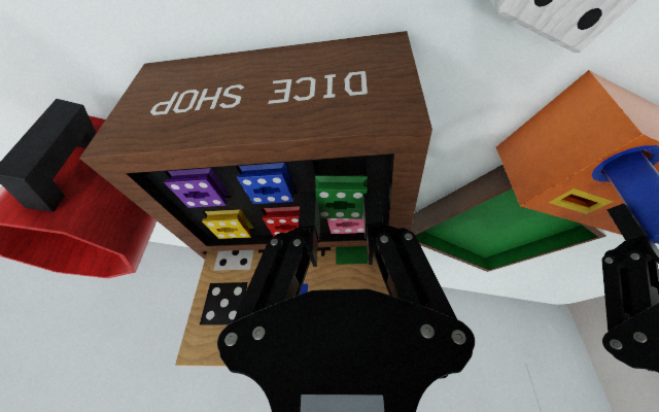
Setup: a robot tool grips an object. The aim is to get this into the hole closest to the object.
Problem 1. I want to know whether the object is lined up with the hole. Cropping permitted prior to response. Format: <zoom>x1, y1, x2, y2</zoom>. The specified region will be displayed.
<zoom>280, 130, 400, 250</zoom>
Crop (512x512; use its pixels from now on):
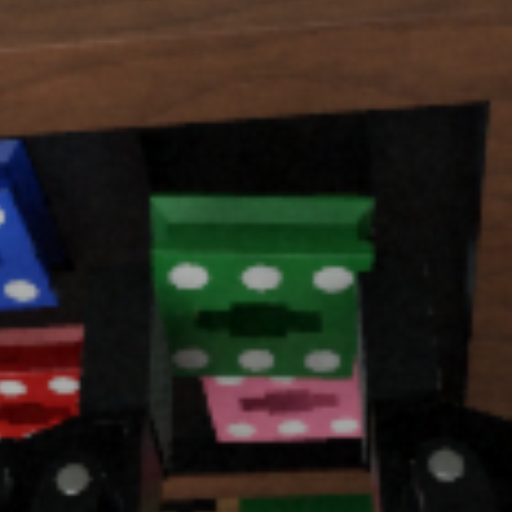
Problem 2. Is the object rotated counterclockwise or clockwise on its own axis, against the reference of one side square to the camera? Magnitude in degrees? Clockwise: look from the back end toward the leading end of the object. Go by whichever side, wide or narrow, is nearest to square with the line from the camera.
2.1° clockwise
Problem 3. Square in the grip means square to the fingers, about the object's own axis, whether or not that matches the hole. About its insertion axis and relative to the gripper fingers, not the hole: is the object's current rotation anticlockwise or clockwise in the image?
clockwise
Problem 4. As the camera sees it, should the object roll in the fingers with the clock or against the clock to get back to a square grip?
against the clock
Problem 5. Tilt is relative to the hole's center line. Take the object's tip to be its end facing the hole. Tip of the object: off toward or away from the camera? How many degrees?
Away, 3.0°
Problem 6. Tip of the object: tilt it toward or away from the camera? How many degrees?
Toward, 3.0°
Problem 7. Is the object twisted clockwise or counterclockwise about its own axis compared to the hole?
clockwise
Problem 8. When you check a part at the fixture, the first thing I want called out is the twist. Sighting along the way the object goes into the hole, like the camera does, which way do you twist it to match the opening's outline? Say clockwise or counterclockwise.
counterclockwise
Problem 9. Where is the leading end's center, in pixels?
[258, 251]
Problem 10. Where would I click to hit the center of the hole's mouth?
[262, 196]
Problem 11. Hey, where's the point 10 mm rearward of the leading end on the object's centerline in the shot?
[258, 314]
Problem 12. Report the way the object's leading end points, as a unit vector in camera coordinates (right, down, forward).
[0.02, -0.80, 0.60]
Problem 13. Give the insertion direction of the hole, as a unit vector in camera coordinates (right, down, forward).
[0.02, -0.83, 0.55]
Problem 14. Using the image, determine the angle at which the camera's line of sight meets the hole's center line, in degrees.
50.4
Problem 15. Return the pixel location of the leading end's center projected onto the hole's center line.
[262, 251]
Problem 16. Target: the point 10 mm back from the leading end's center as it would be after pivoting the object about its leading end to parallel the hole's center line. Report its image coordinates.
[258, 316]
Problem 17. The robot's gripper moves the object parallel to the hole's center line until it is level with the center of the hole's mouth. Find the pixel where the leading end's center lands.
[258, 195]
